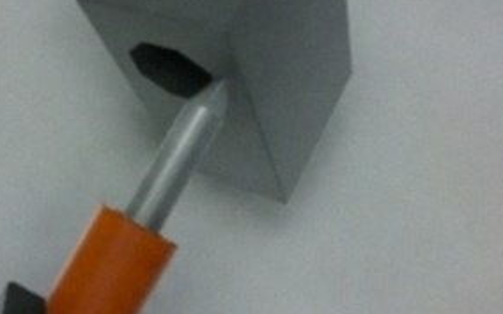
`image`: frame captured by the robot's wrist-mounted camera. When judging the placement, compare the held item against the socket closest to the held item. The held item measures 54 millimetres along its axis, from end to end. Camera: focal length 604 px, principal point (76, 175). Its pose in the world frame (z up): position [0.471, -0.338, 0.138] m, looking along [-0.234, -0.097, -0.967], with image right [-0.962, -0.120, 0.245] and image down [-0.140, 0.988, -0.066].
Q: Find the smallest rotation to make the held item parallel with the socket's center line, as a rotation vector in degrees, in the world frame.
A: [11, -5, -3]
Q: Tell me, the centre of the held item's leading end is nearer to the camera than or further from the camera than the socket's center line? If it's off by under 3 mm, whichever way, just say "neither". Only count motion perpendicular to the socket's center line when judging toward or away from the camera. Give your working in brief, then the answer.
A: Leading end at (224, 78), socket at (173, 73)
Gap along the axis ≈ 0.9 mm
Pushed straight in, it lands at (226, 73)
Its miss has a component of 25.2 px nearer to the camera
Scale that way ≈ 2.6 px/mm
Offset = 25.2 / 2.6 = 9.7 mm
=> nearer
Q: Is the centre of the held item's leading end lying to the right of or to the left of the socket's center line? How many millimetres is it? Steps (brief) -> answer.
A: Leading end at (224, 78), socket at (173, 73)
Gap along the axis ≈ 0.9 mm
Pushed straight in, it lands at (226, 73)
Its miss has a component of 46.1 px to the right
Scale that way ≈ 6.15 px/mm
Offset = 46.1 / 6.15 = 7.5 mm
=> 7.5 mm right
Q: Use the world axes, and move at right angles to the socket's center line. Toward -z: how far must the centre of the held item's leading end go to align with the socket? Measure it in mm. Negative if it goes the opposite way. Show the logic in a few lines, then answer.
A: Move to the right ≈ -7.5 mm, along [-0.88, 0.38, 0.27]
Move further from the camera ≈ 9.7 mm, along [-0.25, 0.11, -0.96]
z: -7.5 × 0.27 + 9.7 × -0.96 = -11.3 mm
=> 11.3
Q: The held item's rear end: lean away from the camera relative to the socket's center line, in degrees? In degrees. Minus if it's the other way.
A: 12
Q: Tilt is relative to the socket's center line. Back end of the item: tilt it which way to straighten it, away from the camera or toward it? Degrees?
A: Toward the camera, 12°
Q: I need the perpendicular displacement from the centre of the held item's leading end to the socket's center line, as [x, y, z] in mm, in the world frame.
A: [4.2, -1.8, -11.4]
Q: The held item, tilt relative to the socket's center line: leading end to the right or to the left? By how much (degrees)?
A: 1° right
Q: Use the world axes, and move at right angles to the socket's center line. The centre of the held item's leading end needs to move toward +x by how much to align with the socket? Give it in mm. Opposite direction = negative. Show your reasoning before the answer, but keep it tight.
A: Move to the right ≈ -7.5 mm, along [-0.88, 0.38, 0.27]
Move further from the camera ≈ 9.7 mm, along [-0.25, 0.11, -0.96]
x: -7.5 × -0.88 + 9.7 × -0.25 = 4.2 mm
=> 4.2
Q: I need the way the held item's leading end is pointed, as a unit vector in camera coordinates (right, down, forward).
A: [0.50, -0.87, -0.03]
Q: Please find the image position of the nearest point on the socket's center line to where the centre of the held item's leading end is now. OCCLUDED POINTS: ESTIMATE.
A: (171, 78)
